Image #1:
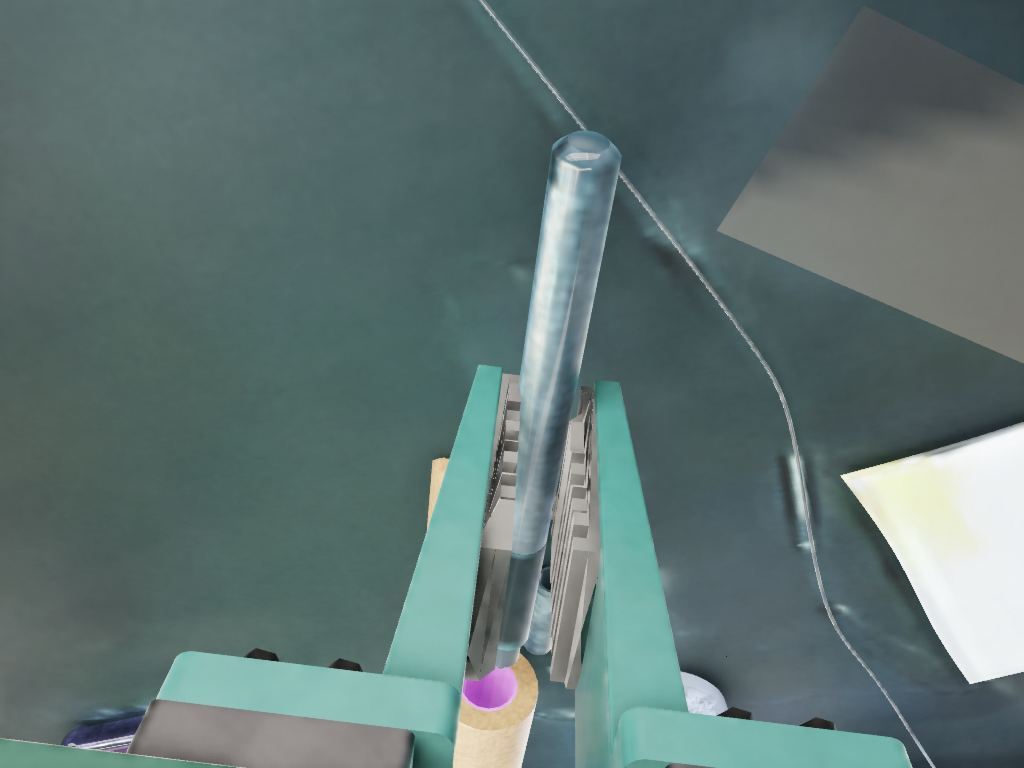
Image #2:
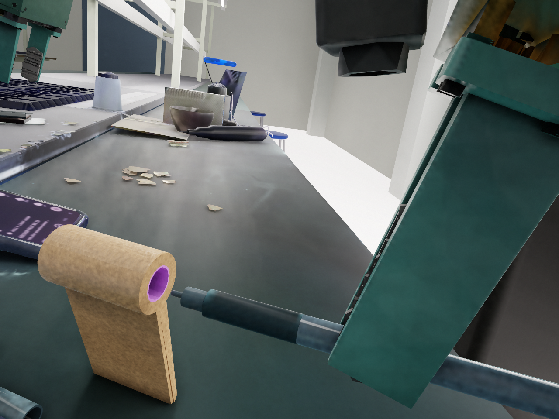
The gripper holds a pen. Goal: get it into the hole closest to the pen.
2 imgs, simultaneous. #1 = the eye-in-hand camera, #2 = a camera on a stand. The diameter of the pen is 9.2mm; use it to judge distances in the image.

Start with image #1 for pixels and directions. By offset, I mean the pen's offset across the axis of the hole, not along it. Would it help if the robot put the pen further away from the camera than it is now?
No
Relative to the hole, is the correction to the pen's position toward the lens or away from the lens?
Toward the lens
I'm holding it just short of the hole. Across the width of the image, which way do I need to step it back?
To the left.
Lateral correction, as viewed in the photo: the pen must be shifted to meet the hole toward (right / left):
Left
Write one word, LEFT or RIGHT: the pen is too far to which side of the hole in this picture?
RIGHT
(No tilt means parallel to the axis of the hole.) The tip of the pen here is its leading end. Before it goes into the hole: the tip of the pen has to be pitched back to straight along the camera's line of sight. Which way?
Toward the lens
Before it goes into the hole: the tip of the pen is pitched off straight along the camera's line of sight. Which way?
Away from the lens
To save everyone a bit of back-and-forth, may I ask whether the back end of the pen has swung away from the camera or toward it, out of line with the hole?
Toward
